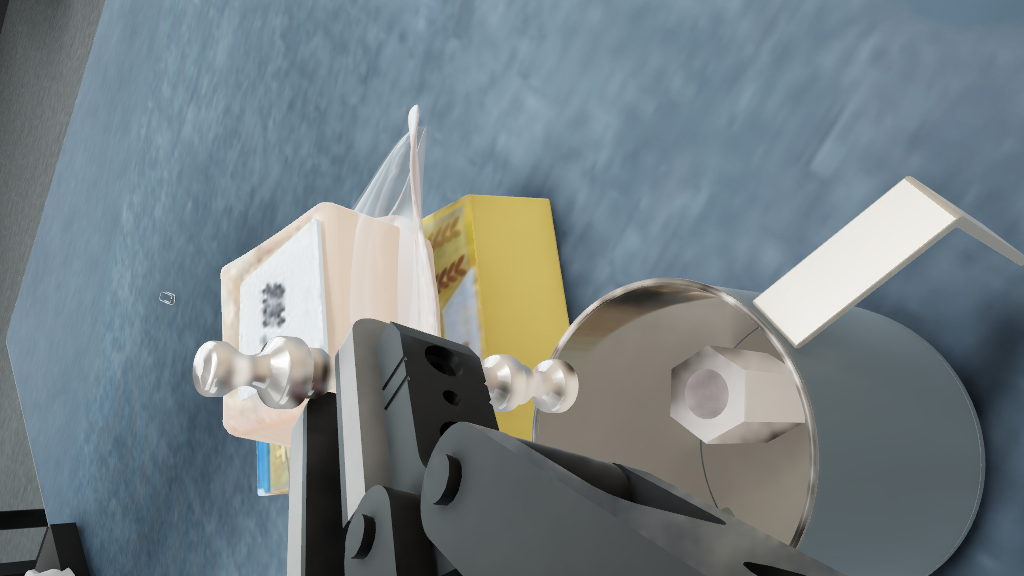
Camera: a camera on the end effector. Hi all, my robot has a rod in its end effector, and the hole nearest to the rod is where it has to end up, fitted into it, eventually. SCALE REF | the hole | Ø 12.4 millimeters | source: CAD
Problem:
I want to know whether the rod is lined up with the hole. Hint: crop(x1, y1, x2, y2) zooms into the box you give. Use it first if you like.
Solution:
crop(460, 176, 860, 576)
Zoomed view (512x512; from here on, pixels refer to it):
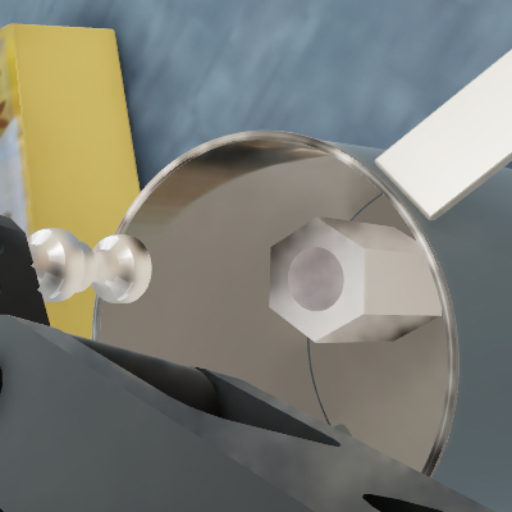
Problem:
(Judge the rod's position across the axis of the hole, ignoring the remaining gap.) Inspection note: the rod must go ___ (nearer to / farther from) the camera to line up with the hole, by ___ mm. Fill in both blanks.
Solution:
Nearer to, 9.2 mm
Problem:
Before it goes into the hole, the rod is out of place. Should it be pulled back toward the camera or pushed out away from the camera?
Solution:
Pulled back
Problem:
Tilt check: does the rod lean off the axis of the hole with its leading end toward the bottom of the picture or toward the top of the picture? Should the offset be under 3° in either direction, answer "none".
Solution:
none
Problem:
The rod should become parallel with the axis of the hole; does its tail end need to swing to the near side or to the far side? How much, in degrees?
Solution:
0°
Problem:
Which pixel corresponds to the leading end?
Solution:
(128, 269)
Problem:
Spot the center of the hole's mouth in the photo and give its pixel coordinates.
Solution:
(315, 279)
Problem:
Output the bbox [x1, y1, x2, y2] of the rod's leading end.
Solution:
[103, 235, 154, 303]
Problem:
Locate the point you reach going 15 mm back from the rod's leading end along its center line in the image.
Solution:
(66, 265)
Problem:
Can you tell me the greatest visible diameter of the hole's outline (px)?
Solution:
64
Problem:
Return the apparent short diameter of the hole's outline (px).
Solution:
56
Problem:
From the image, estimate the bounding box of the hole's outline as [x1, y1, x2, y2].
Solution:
[288, 247, 343, 311]
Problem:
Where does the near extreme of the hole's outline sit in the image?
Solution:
(344, 280)
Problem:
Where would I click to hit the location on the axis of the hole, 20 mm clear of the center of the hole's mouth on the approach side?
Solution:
(256, 275)
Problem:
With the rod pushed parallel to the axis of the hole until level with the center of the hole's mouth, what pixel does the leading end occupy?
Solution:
(274, 277)
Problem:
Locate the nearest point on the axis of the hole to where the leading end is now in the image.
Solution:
(170, 270)
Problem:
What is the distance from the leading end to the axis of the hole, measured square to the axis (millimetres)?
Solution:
9.3
